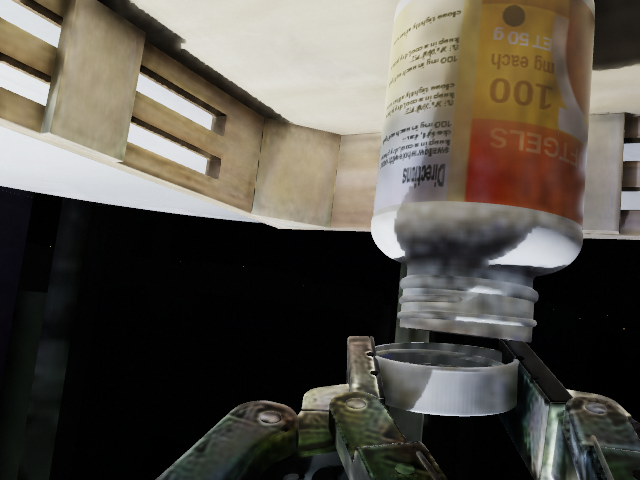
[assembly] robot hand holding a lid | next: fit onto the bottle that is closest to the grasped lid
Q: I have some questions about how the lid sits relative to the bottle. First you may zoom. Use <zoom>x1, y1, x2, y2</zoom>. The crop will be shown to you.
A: <zoom>300, 180, 600, 480</zoom>
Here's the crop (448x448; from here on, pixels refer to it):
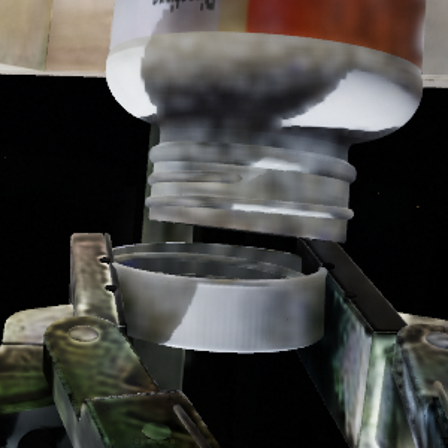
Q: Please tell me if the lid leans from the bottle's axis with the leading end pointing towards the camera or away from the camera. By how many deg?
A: towards, 8°
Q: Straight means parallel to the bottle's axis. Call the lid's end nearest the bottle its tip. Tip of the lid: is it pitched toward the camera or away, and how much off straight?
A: Toward, 8°
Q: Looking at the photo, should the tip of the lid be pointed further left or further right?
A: It should be pointed further right.
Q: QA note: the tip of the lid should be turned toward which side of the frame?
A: Right
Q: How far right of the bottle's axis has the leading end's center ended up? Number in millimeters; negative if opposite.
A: -5
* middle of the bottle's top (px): [244, 231]
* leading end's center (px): [211, 259]
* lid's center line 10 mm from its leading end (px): [209, 314]
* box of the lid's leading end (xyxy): [101, 242, 326, 281]
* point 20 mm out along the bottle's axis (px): [234, 344]
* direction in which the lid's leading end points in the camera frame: [0.02, -1.00, 0.03]
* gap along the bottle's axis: 6 mm
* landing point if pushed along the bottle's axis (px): [213, 227]
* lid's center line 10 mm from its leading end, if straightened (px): [206, 315]
